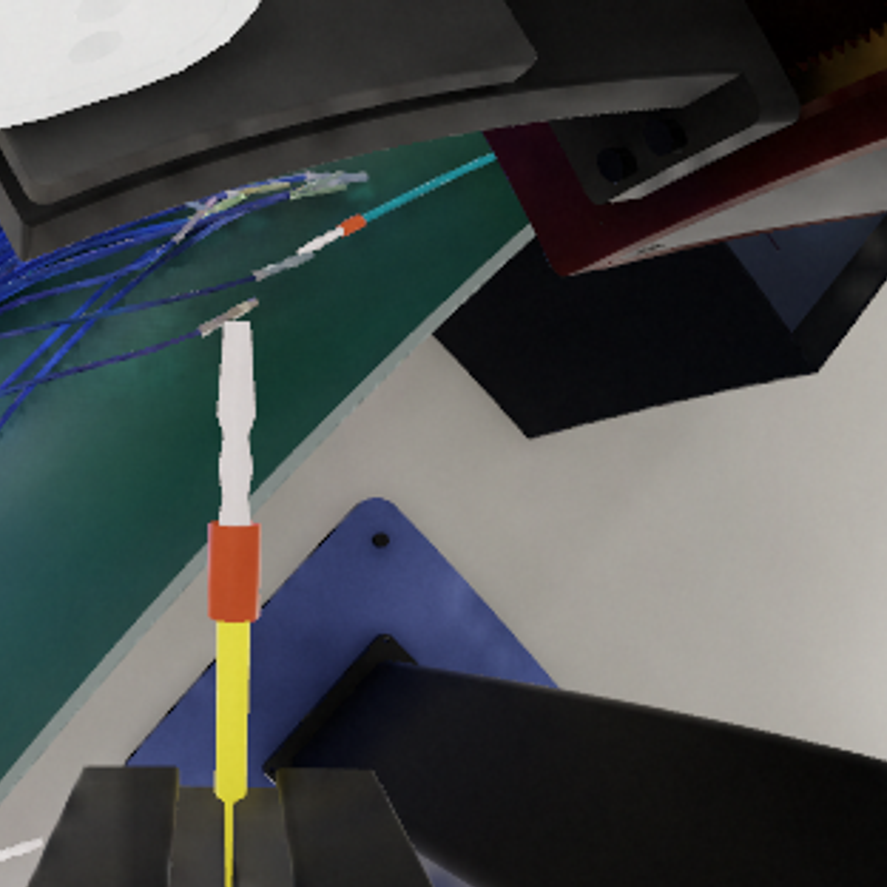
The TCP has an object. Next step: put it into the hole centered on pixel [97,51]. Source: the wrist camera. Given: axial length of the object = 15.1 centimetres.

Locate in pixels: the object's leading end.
(237, 322)
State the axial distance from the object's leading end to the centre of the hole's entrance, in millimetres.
16.2
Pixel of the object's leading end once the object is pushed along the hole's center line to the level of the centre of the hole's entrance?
(118, 99)
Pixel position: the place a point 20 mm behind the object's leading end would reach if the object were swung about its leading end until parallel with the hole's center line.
(379, 634)
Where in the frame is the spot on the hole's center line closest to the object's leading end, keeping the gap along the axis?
(232, 297)
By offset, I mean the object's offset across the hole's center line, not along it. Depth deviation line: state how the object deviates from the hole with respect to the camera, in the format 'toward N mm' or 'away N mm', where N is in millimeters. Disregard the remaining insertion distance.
away 6.9 mm
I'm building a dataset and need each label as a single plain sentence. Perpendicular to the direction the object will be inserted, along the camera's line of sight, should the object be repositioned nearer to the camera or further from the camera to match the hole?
It should be repositioned nearer to the camera.
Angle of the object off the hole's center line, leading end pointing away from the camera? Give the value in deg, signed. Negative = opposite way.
-5
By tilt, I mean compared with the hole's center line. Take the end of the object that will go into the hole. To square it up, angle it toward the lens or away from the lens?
Away from the lens
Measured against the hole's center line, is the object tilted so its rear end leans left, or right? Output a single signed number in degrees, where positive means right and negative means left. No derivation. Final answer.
-26
